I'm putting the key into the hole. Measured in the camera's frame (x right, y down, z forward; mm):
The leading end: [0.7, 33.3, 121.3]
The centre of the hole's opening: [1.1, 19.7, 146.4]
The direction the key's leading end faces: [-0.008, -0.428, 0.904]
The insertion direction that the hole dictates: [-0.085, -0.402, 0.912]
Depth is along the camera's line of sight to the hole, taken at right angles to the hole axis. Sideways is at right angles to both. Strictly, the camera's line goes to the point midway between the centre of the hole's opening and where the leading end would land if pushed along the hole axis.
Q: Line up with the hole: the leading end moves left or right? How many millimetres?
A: Right, 3.2 mm

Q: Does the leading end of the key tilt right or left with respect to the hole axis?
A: Right

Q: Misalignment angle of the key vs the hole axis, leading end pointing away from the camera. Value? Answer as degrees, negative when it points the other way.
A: -0.9

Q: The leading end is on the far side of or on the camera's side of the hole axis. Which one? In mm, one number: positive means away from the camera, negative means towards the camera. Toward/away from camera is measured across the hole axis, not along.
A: 1.9
